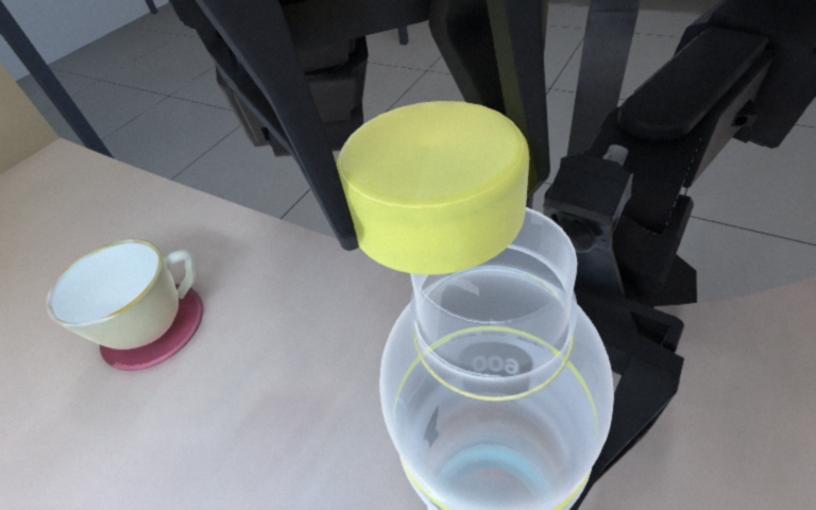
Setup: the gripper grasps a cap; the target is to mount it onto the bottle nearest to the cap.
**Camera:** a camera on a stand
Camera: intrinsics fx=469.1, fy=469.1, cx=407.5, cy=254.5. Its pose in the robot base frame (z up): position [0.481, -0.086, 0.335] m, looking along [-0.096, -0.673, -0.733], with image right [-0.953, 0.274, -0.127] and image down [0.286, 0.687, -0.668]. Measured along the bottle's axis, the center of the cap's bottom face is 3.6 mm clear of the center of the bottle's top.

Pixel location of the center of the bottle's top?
(490, 257)

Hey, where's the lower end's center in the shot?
(436, 211)

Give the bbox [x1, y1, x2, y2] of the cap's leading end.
[350, 160, 525, 276]

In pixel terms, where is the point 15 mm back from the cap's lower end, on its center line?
(430, 158)

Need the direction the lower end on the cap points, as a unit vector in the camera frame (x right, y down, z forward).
[0.12, 0.69, 0.71]

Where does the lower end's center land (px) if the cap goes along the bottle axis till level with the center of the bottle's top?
(437, 221)

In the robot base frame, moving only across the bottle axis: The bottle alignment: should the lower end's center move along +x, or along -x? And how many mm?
-x, 7.5 mm

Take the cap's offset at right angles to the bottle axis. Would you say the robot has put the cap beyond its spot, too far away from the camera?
Yes

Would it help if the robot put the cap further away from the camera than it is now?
No

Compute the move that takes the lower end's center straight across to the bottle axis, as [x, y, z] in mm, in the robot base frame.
[-7.5, 15.7, 0.0]

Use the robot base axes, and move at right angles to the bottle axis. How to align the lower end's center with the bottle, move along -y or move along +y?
+y

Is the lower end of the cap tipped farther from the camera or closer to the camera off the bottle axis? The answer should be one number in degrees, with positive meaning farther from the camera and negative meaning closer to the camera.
-2

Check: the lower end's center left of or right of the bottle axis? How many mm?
left, 12.0 mm

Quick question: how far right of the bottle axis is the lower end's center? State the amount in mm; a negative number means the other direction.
-12.0

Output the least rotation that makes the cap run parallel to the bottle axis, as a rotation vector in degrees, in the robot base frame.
[-2, 1, 0]
